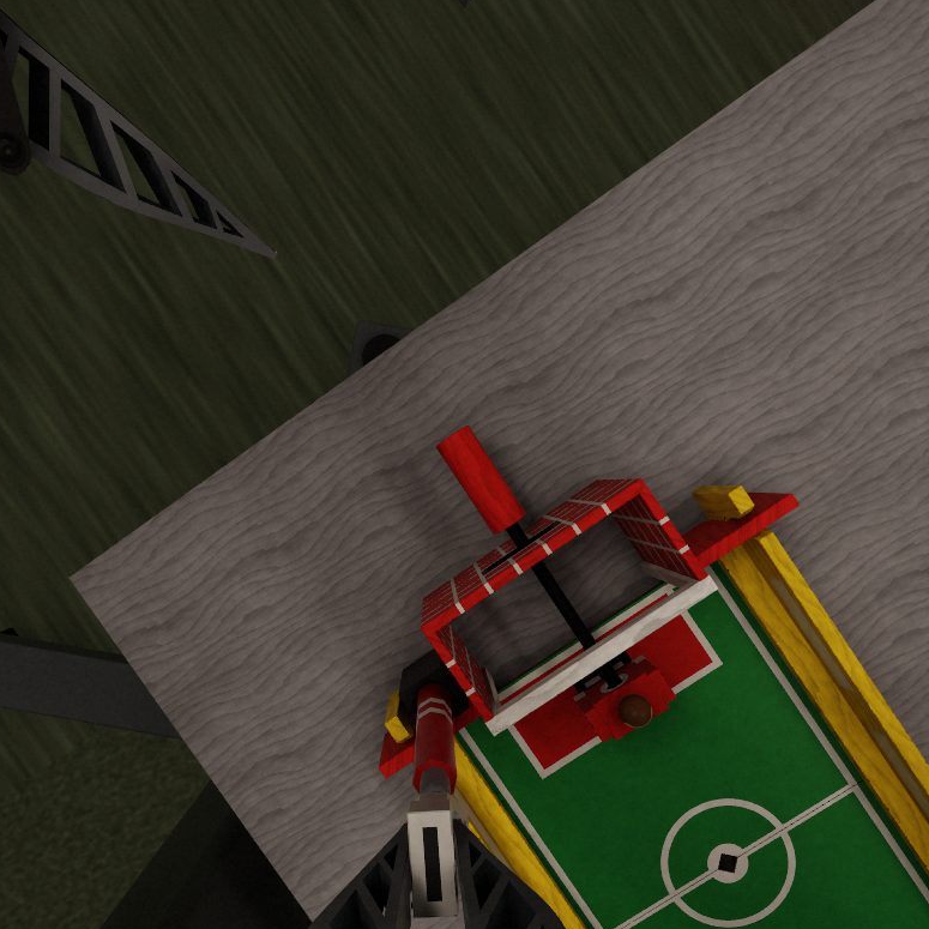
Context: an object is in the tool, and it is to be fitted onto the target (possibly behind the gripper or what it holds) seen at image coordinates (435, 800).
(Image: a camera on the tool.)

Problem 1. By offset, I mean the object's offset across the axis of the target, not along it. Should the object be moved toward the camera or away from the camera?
toward the camera
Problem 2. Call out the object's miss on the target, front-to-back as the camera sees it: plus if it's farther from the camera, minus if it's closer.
+0.7 mm
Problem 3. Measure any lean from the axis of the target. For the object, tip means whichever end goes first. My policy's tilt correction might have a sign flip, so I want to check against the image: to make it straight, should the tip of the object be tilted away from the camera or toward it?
The tip should be tilted toward the camera.
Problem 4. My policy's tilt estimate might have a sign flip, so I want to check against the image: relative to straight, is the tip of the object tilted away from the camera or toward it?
The tip is tilted away from the camera.
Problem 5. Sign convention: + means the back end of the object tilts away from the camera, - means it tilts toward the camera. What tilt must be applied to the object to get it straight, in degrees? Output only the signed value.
+14
